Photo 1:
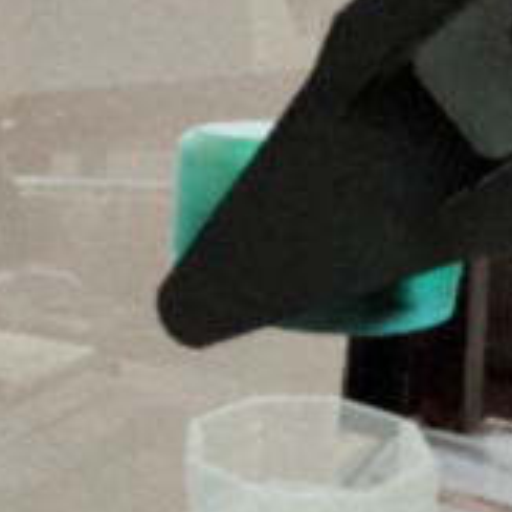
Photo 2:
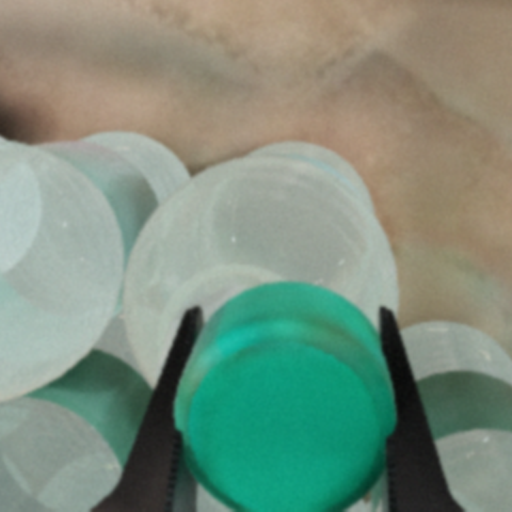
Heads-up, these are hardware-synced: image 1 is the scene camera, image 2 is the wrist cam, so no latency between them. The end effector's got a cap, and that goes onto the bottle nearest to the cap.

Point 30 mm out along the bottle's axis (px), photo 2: (197, 439)
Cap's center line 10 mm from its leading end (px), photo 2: (286, 404)
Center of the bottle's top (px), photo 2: (226, 372)
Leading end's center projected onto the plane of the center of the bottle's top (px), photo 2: (294, 351)
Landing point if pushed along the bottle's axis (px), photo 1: (305, 395)
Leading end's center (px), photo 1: (304, 289)
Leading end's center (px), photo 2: (289, 375)
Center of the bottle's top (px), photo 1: (303, 439)
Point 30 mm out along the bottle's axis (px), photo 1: (300, 145)

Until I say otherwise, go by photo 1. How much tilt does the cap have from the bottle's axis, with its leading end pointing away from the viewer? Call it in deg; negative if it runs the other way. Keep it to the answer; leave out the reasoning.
2.2

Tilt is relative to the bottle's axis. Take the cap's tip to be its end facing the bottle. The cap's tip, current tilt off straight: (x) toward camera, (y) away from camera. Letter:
y
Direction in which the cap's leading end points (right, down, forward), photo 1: [-0.02, 0.95, 0.30]
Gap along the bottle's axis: 0.0129 m

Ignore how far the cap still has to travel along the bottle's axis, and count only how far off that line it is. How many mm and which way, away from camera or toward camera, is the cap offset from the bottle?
12.2 mm away from the camera.

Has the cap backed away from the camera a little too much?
Yes
